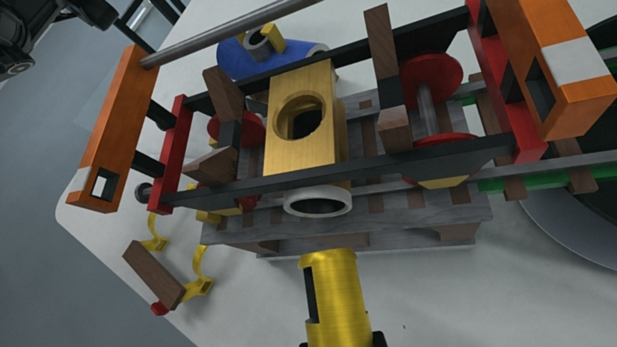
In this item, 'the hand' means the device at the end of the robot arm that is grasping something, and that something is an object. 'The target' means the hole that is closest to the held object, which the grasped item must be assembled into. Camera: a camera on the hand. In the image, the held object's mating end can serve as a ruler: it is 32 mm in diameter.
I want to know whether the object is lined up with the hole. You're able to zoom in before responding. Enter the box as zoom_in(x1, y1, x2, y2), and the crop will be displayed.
zoom_in(180, 127, 400, 347)
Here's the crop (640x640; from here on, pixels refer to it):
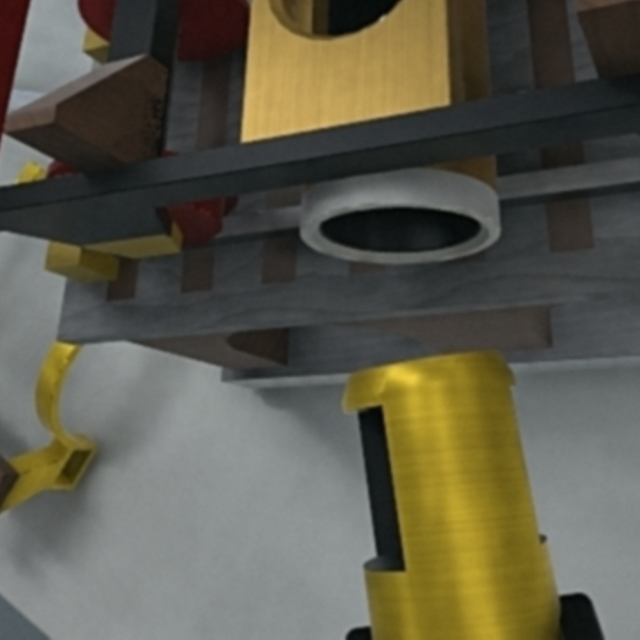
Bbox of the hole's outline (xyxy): [314, 207, 484, 257]

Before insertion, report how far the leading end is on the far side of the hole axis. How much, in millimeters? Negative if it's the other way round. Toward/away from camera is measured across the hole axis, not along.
-5.4
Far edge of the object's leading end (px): (422, 369)
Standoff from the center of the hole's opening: 26.6 mm
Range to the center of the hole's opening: 16.8 cm
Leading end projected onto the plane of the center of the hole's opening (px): (420, 226)
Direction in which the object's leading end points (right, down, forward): [-0.15, -0.93, 0.34]

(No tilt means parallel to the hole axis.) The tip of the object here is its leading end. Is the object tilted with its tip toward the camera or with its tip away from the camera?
It's tilted 4° with its tip toward the camera.

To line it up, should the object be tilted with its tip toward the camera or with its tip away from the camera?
Tilt it 4° with its tip away from the camera.
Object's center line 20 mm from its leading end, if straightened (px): (427, 480)

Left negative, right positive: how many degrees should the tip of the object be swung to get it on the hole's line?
8°

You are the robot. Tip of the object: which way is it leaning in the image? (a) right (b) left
b
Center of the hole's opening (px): (399, 235)
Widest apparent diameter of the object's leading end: 159 px
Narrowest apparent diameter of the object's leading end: 12 px
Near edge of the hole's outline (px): (397, 207)
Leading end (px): (424, 363)
